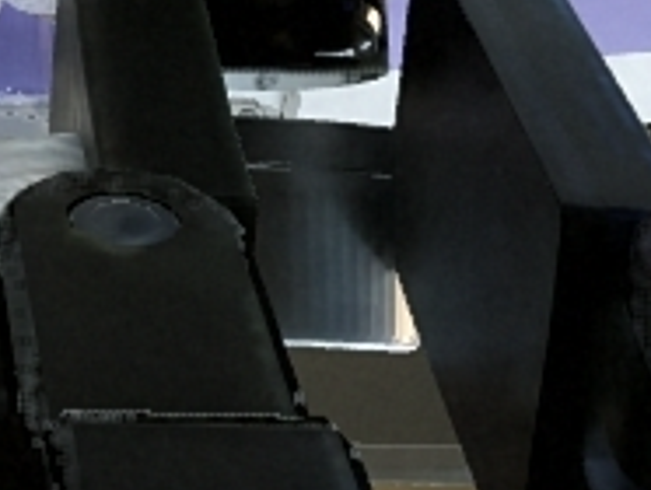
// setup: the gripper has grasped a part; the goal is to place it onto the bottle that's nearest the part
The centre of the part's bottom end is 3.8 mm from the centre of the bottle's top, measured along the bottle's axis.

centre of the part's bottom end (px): (259, 129)
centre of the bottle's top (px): (267, 72)
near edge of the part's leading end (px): (258, 115)
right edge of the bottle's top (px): (391, 71)
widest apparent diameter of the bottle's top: 243 px
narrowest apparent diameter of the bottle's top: 40 px
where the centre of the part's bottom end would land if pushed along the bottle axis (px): (258, 72)
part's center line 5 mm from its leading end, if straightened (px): (261, 205)
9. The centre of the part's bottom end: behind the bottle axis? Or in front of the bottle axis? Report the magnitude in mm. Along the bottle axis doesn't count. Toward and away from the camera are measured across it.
0 mm
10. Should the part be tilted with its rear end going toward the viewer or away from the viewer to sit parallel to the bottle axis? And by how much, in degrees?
4° toward
